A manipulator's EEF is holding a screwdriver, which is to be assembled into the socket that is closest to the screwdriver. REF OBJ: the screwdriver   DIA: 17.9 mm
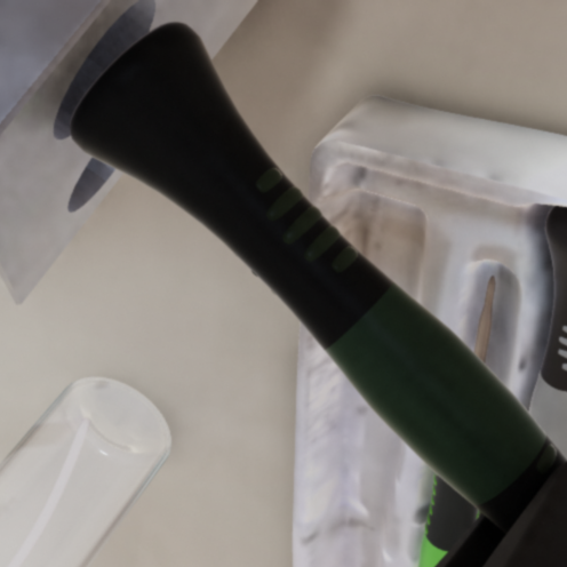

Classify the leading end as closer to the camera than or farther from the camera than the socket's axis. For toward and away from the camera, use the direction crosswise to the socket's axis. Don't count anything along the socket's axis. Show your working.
Leading end at (118, 70), socket at (105, 69)
Gap along the axis ≈ 2.4 mm
Pushed straight in, it lands at (99, 56)
Its miss has a component of 12.5 px closer to the camera
Scale that way ≈ 2.22 px/mm
Offset = 12.5 / 2.22 = 5.6 mm
Answer: closer
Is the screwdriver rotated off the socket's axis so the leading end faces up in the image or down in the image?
up
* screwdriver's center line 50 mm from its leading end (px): (434, 392)
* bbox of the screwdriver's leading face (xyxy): [60, 11, 175, 126]
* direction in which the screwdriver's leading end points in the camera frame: [-0.69, -0.70, -0.20]
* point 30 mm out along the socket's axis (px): (321, 230)
